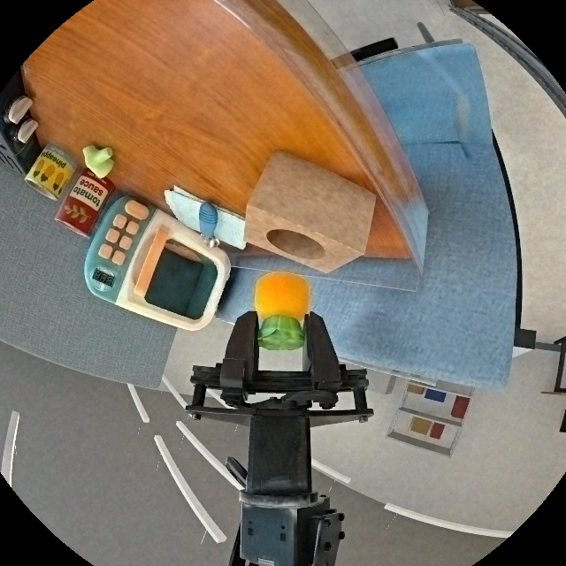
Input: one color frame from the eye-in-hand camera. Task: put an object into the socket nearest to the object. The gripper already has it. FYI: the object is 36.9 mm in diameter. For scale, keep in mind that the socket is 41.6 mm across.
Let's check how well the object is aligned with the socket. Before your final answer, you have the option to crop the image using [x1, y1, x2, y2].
[210, 220, 390, 400]
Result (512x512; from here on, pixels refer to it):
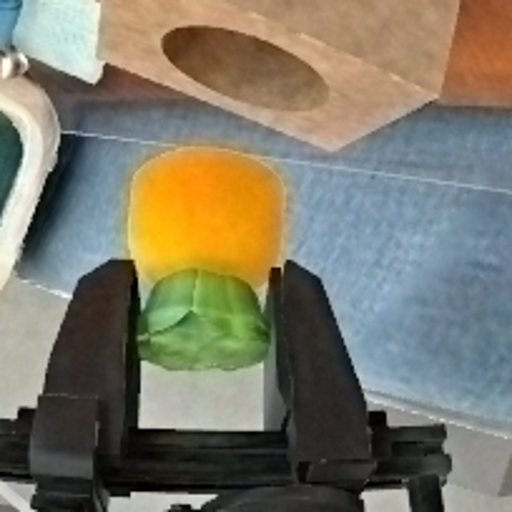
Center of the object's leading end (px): (208, 185)
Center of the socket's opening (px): (244, 72)
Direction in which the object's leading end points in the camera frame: [0.05, -0.87, 0.50]
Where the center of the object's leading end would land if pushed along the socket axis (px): (241, 91)
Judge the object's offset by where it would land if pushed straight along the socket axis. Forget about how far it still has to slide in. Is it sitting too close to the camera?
No
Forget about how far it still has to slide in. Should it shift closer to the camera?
Yes
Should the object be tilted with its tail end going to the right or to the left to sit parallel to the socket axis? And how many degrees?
Left, 13.9°
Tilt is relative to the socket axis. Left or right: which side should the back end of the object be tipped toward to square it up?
Left
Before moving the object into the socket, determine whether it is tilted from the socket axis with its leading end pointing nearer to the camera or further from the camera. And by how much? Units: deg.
Further, 18.8°
